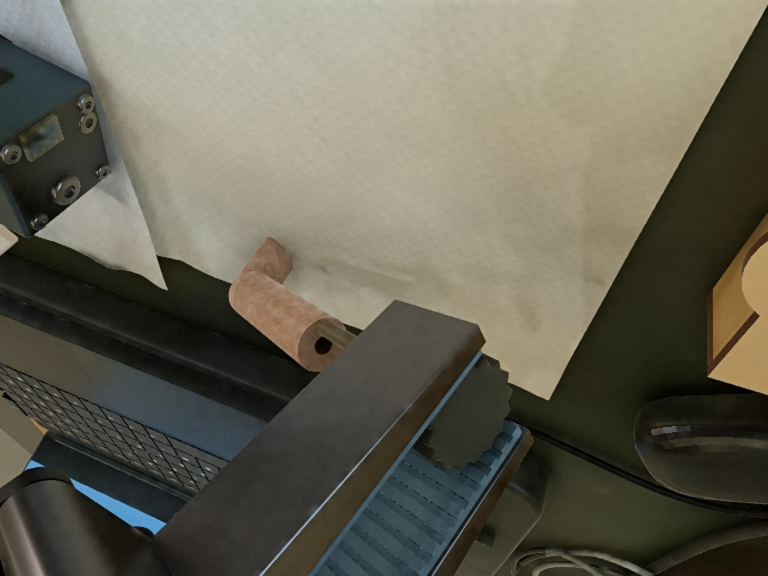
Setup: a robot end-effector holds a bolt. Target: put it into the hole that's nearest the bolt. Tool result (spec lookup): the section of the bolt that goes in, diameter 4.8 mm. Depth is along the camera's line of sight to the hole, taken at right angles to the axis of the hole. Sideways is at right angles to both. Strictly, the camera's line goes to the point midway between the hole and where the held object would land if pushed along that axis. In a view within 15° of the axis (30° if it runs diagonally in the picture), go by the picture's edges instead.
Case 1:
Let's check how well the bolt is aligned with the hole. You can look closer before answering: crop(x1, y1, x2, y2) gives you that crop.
crop(260, 270, 380, 390)
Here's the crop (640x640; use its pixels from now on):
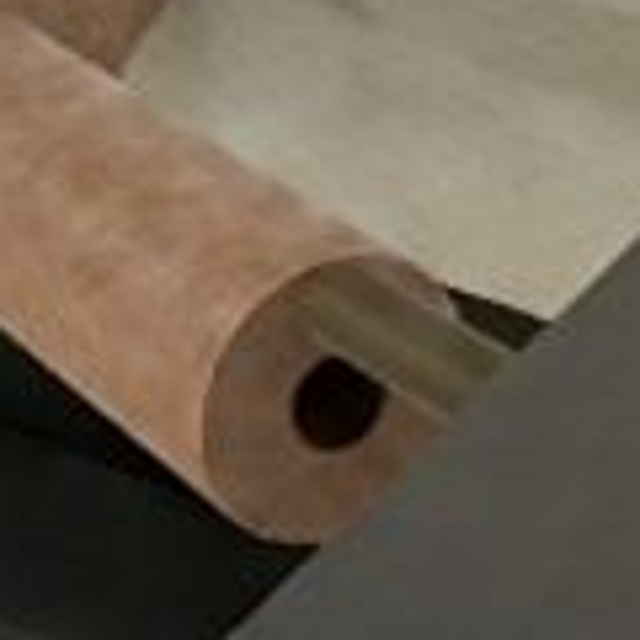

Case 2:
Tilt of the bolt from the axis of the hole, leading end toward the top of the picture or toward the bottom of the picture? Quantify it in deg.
down, 2°

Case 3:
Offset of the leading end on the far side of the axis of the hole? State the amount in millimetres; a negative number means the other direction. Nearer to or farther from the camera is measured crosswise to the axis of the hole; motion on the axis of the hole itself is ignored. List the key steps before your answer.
Leading end at [338, 302], hole at [339, 401]
Gap along the axis ≈ 4.8 mm
Pushed straight in, it lands at [295, 274]
Its miss has a component of 108.3 px nearer to the camera
Scale that way ≈ 14.4 px/mm
Offset = 108.3 / 14.4 = 7.5 mm
So: -7.5

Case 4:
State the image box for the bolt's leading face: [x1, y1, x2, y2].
[299, 260, 375, 344]

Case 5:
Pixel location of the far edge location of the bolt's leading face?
[366, 323]

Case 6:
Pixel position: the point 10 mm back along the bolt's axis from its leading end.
[437, 362]

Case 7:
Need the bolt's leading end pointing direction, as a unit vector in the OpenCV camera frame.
[-0.60, -0.25, 0.76]

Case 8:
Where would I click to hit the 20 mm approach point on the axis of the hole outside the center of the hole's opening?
[529, 537]
